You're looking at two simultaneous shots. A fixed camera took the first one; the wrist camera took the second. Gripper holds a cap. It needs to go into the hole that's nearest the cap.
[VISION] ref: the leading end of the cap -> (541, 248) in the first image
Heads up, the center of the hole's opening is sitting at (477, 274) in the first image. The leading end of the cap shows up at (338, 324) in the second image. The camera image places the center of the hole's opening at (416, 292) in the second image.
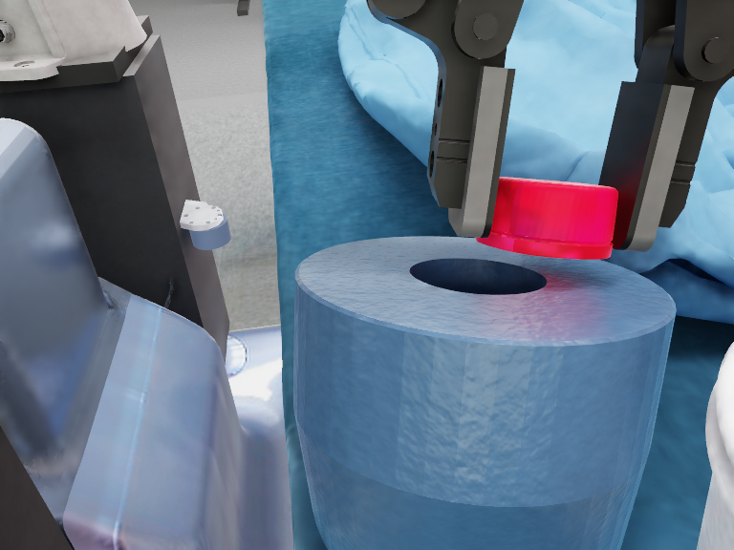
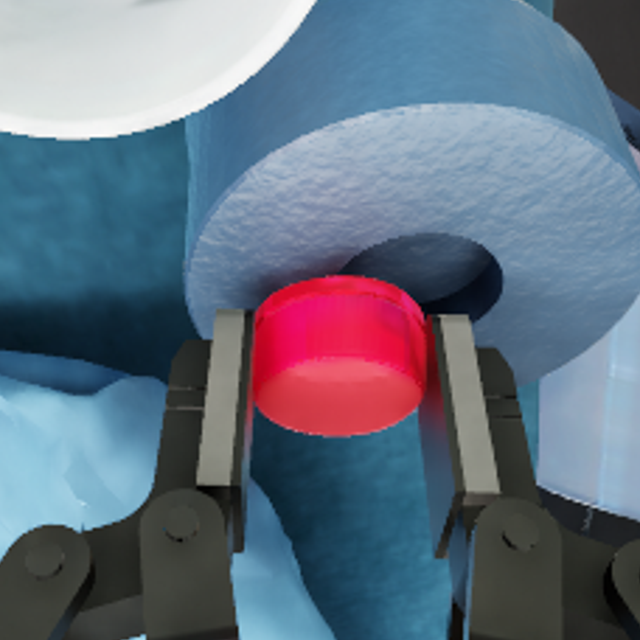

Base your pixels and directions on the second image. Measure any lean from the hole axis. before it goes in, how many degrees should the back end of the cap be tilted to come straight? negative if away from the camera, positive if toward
+4.2°
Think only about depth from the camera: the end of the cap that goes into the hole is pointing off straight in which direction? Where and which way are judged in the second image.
Toward the camera
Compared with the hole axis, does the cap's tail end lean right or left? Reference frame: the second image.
Left
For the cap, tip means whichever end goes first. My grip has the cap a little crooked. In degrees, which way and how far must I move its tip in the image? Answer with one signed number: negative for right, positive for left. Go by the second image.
3.8°
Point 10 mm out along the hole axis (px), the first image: (481, 234)
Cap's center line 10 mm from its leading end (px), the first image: (547, 207)
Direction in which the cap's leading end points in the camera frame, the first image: [-0.09, 0.98, 0.19]
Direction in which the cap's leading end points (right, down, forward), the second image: [0.03, -0.83, 0.56]
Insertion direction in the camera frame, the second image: [-0.03, -0.78, 0.63]
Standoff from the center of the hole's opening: 7 mm
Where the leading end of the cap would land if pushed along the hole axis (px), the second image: (336, 295)
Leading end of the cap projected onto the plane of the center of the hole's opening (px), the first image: (538, 275)
